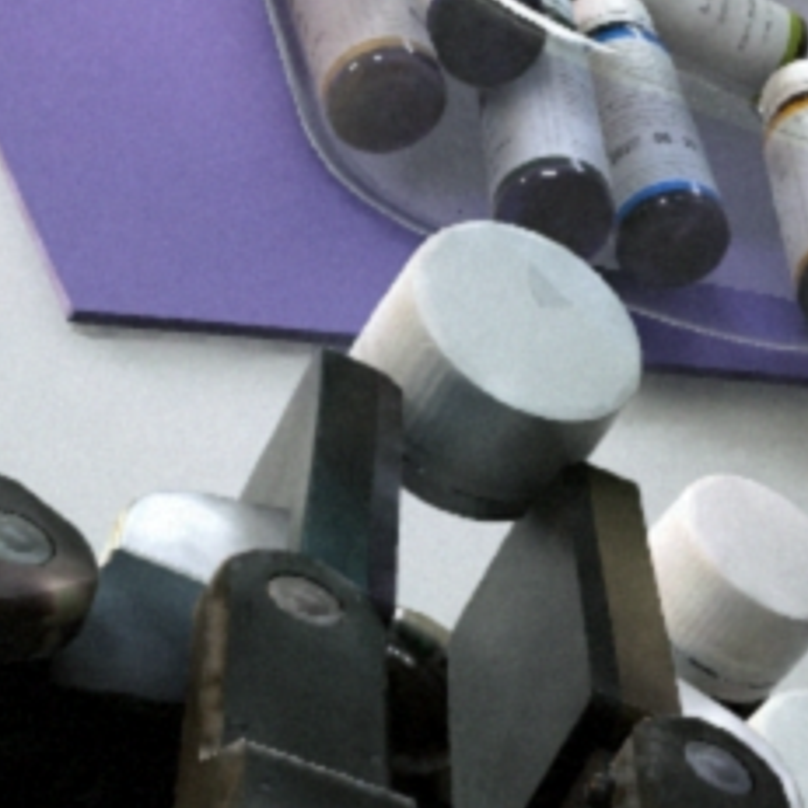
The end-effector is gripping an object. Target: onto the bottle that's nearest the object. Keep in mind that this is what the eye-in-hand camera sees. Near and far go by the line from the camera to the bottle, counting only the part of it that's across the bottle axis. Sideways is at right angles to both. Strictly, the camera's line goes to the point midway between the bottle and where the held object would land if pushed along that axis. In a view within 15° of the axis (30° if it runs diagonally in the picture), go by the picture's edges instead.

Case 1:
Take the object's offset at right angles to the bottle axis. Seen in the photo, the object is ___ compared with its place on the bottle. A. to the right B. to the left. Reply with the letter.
B
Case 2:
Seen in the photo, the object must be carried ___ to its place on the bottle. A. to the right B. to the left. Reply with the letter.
A
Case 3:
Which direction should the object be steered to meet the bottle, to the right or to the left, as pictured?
It should be steered to the right.
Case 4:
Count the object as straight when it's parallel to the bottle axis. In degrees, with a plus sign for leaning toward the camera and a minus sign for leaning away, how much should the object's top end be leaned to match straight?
-9°
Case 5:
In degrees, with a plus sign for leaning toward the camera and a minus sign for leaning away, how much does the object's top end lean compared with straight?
+9°
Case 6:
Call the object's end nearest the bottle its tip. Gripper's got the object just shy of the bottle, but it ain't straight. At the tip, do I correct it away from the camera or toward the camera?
Toward
